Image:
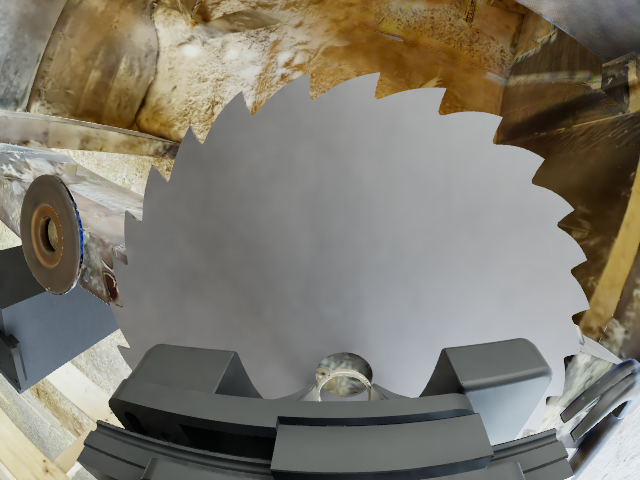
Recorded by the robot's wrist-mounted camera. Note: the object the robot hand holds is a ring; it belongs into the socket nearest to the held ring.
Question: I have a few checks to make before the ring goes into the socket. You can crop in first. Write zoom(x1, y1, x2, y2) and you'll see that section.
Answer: zoom(280, 310, 410, 440)
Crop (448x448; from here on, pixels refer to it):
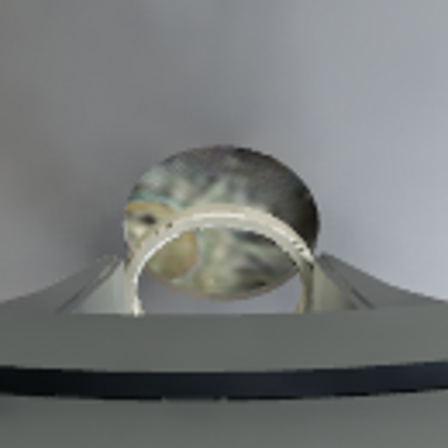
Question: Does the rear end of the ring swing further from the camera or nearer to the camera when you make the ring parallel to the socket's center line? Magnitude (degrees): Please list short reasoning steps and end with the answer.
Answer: Leading end at (218, 286)
10 mm back along its center line: (218, 321)
If it were straight, that would be at (216, 326)
The difference has a component of 4.7 px nearer to the camera
At about 4.97 px/mm, that's 4.7 / 4.97 = 0.9 mm
Its rear end leans asin(0.9 / 10) = 5° that way, so its leading end points further from the camera
=> 5° further
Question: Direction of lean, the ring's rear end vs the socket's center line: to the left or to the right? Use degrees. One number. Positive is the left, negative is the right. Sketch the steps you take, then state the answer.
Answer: Leading end at (218, 286)
10 mm back along its center line: (218, 321)
If it were straight, that would be at (216, 326)
The difference has a component of 2.0 px to the right
At about 6.83 px/mm, that's 2.0 / 6.83 = 0.3 mm
Its rear end leans asin(0.3 / 10) = 2° that way, so its leading end points to the left
=> -2
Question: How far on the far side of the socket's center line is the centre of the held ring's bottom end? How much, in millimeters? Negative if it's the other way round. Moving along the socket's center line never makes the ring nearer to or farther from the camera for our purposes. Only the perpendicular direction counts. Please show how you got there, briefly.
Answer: Leading end at (218, 286), socket at (221, 227)
Gap along the axis ≈ 4.9 mm
Pushed straight in, it lands at (220, 267)
Its miss has a component of 39.9 px further from the camera
Scale that way ≈ 4.96 px/mm
Offset = 39.9 / 4.96 = 8.0 mm
=> 8.0
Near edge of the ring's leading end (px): (223, 203)
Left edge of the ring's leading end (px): (120, 281)
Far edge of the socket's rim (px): (216, 302)
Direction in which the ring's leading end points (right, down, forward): [0.07, -0.07, 0.99]
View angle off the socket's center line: 35°
